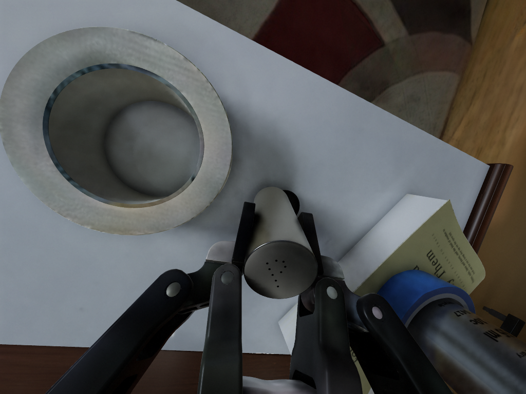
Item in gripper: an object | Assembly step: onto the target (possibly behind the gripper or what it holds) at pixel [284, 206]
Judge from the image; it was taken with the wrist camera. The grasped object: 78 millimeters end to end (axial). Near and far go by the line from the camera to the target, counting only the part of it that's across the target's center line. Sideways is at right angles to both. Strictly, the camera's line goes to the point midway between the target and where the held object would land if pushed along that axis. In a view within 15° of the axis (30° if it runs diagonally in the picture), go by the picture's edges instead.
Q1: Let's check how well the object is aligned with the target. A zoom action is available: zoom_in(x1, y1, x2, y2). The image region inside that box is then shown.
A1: zoom_in(190, 150, 380, 340)
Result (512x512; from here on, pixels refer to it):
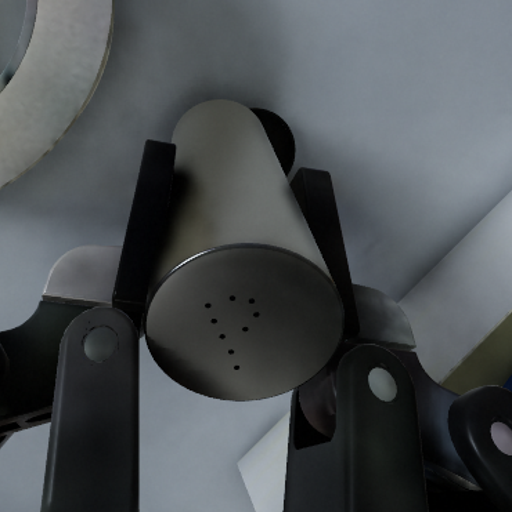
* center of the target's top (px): (253, 152)
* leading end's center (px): (218, 144)
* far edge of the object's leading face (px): (256, 168)
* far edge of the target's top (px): (288, 174)
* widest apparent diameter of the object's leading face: 94 px
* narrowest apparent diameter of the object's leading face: 87 px
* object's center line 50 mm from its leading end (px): (230, 229)
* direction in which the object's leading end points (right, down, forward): [0.00, -0.33, 0.94]
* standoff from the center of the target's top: 8 mm
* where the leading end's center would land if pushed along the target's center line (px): (213, 140)

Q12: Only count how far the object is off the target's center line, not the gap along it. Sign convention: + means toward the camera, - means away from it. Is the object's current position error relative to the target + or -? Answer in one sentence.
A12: The error is +.

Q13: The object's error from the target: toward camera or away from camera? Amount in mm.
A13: Toward camera, 15 mm.

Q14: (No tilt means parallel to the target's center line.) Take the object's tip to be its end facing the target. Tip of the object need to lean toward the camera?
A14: Yes

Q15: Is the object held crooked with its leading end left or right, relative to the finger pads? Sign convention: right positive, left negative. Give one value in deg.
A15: 1.3

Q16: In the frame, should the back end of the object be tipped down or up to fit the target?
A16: up

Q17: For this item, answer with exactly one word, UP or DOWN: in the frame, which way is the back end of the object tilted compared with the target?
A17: DOWN
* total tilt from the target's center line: 16.4°
